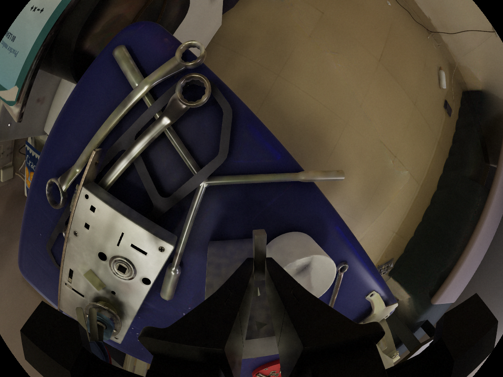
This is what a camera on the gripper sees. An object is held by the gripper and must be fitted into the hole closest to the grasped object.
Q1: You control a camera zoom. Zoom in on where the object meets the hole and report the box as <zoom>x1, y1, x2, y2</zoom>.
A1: <zoom>200, 220, 300, 320</zoom>
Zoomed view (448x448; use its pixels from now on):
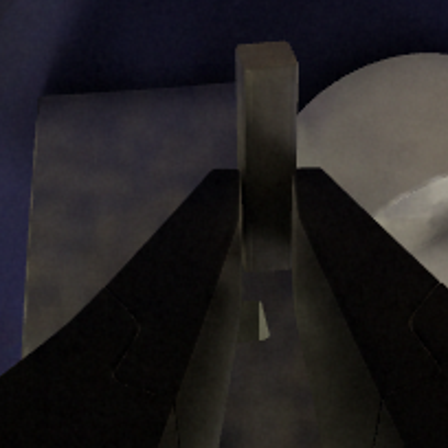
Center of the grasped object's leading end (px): (266, 257)
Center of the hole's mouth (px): (237, 322)
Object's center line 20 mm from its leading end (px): (266, 140)
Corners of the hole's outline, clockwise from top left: (205, 305), (260, 299), (270, 338), (212, 345)
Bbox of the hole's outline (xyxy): [205, 299, 270, 345]
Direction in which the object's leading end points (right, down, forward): [0.02, 0.97, 0.23]
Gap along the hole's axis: 13.8 mm
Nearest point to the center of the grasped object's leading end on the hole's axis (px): (235, 258)
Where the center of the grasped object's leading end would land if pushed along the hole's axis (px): (265, 321)
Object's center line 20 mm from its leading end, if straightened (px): (266, 147)
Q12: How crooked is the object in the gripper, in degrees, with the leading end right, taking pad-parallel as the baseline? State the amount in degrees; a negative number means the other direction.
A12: 0
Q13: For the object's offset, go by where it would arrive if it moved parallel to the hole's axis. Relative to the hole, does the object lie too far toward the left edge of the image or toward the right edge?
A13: It lies too far toward the right edge.
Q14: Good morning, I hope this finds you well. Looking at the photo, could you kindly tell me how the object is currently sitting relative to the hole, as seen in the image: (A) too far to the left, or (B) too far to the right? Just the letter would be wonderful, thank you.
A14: B
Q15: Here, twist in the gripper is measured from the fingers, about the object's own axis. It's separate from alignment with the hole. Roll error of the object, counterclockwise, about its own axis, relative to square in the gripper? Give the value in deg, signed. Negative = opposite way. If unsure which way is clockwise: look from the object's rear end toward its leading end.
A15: 9
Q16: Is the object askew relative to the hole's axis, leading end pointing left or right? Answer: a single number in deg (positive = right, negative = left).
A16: 0
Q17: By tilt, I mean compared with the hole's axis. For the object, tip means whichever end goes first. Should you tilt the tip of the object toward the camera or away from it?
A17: away
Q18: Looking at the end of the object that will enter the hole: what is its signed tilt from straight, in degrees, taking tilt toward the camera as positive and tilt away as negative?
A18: 4°
